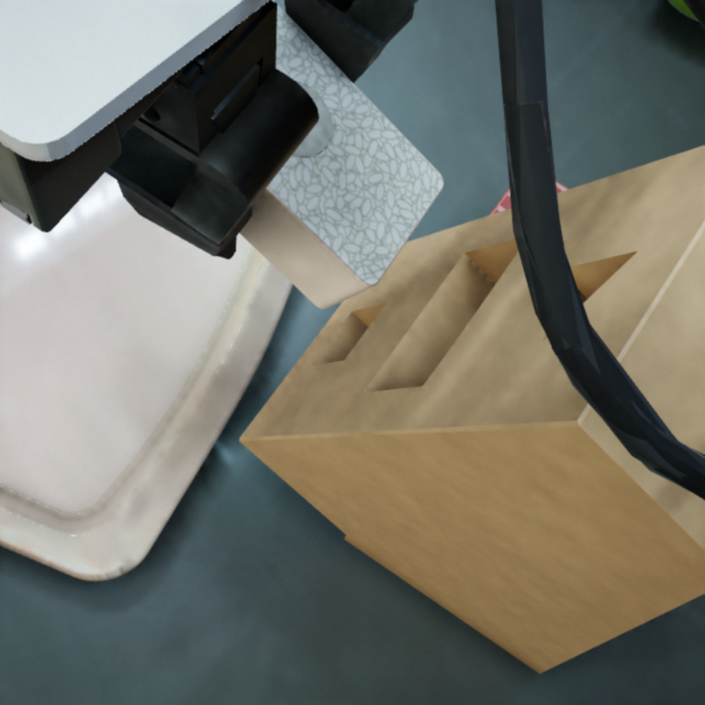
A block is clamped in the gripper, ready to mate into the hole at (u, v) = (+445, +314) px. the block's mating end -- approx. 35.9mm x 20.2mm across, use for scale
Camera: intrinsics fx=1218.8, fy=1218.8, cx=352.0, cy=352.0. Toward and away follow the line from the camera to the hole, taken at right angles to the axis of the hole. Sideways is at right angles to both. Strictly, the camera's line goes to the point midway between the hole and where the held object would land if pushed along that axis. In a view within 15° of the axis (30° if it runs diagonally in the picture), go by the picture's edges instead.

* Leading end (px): [387, 247]
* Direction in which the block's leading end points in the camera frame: [0.70, 0.66, 0.28]
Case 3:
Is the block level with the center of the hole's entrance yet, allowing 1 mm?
No
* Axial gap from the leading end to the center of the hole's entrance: 15.1 mm
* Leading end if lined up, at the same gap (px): [397, 266]
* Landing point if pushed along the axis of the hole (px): [433, 293]
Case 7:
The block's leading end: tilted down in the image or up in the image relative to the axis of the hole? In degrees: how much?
0°
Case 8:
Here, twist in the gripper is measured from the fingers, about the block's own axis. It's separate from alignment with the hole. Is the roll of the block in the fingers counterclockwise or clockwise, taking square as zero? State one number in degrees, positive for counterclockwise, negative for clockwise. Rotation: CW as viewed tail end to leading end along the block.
+9
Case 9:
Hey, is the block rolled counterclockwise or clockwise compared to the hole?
Counterclockwise
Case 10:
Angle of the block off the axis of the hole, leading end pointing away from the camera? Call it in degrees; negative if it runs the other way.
-1
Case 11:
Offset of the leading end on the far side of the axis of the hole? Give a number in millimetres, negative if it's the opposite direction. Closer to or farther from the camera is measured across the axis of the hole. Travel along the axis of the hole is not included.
+16.5
